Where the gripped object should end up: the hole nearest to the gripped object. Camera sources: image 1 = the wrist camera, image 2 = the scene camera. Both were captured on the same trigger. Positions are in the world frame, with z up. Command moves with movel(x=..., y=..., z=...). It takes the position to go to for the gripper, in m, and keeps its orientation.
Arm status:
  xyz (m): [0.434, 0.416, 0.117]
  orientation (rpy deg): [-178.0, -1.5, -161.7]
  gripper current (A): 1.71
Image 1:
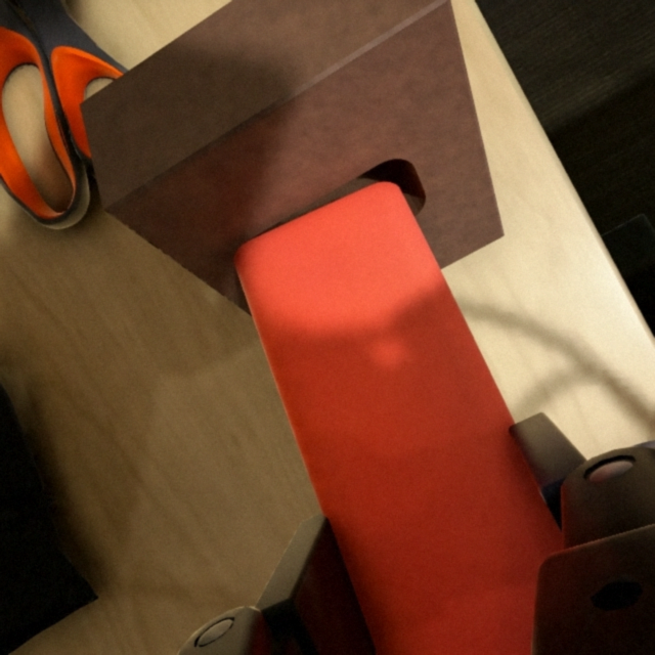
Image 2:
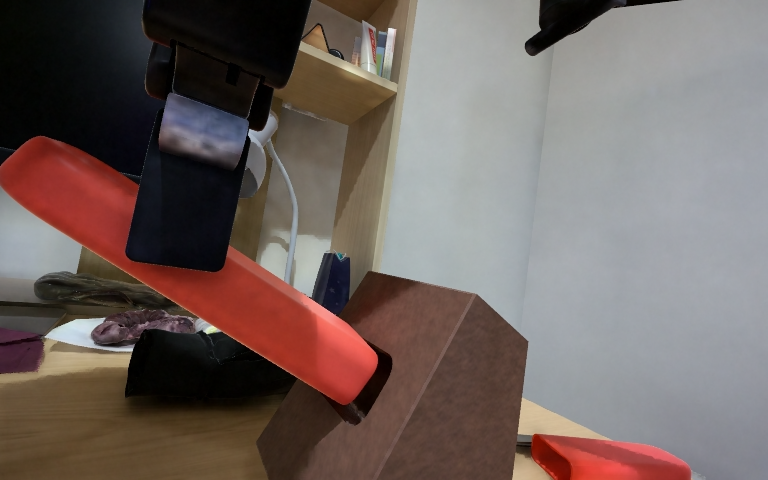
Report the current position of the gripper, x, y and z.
[0.434, 0.416, 0.117]
